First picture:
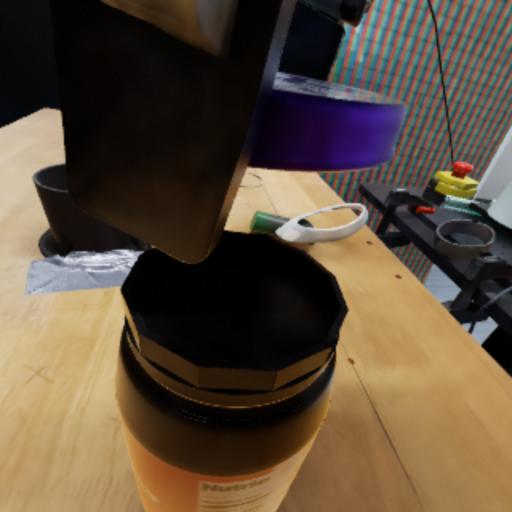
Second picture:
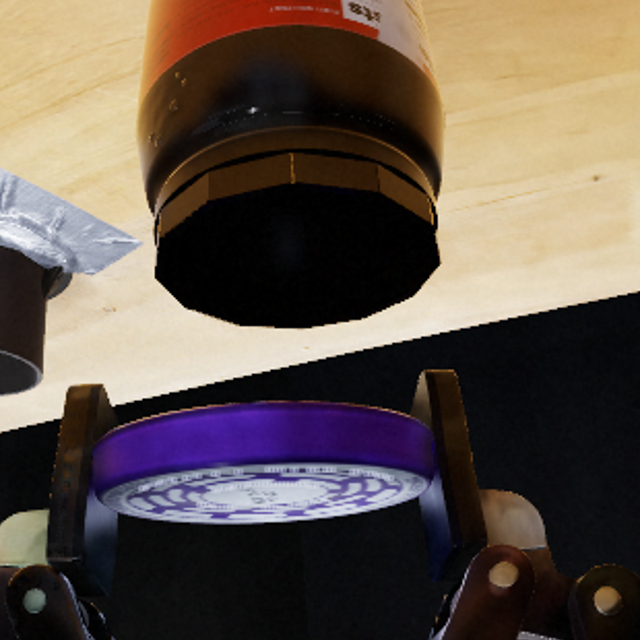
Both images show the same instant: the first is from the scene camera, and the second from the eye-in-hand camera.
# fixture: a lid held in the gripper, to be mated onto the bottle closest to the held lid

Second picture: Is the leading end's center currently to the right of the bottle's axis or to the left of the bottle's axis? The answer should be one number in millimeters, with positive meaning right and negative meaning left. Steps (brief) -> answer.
Leading end at [262, 453], bottle at [298, 269]
Gap along the axis ≈ 36.9 mm
Pushed straight on, it lands at [257, 285]
Its miss has a component of 41.5 px left
Scale that way ≈ 4.76 px/mm
Offset = 41.5 / 4.76 = 8.7 mm
Answer: -8.7

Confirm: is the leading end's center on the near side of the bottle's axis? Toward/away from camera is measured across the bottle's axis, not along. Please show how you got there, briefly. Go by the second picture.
The second picture: leading end at [262, 453], bottle at [298, 269]
The first picture: leading end at [243, 122], bottle at [240, 281]
Let g be the gap along the axis, d the offset away from the second picture's camera, and s the offset to the right in the second picture
s ≈ -8.7 mm
In the second picture it looks 35.0 mm out along the axis: 0.87 g + 0.5 d + 0.02 s = 35.0
In the first picture it looks -4.0 mm across the axis (right is positive): -0.97 d - 0.23 s = -4.0
Solving: g = 36.9 mm, d = 6.2 mm
Answer: No

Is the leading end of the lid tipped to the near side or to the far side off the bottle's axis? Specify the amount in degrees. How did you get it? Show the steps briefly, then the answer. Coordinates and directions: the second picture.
Leading end at [262, 453]
10 mm back along its center line: [265, 503]
If it were straight, that would be at [264, 503]
The difference has a component of 0.2 px to the far side
At about 0.99 px/mm, that's 0.2 / 0.99 = 0.2 mm
Its back end leans asin(0.2 / 10) = 1° that way, so its leading end points to the near side
Answer: Near side, 1°
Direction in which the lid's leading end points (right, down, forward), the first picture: [-0.14, 0.78, 0.61]
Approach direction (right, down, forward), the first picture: [-0.17, 0.78, 0.60]
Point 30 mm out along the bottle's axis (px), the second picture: [306, 407]
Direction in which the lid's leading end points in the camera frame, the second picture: [-0.06, -0.95, 0.30]
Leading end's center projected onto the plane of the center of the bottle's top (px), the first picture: [229, 259]
